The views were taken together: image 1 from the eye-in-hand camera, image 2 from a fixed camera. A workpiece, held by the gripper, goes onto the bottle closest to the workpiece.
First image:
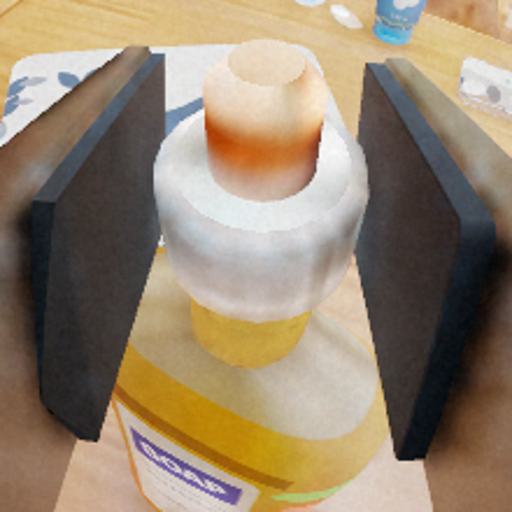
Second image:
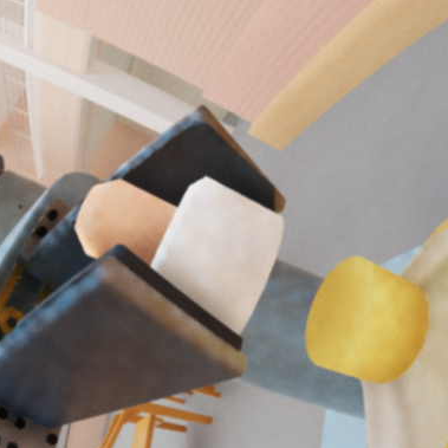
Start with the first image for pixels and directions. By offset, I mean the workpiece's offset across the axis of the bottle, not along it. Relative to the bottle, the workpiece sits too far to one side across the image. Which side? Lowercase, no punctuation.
left

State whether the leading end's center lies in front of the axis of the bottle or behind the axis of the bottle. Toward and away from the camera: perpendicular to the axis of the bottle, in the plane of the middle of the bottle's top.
in front

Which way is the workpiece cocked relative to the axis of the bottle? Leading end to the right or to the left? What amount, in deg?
4 degrees right

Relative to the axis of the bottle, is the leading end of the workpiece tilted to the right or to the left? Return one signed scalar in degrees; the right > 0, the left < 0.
4

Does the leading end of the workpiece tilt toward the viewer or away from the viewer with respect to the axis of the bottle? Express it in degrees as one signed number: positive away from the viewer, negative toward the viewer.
3
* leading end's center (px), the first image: (259, 238)
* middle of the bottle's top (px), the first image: (255, 277)
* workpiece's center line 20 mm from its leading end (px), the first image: (262, 154)
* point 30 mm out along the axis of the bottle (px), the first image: (275, 171)
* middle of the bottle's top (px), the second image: (336, 310)
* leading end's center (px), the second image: (245, 284)
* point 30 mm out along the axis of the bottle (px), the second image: (206, 255)
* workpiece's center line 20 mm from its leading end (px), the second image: (156, 242)
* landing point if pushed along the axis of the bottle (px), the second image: (323, 315)
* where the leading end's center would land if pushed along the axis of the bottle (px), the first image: (248, 299)
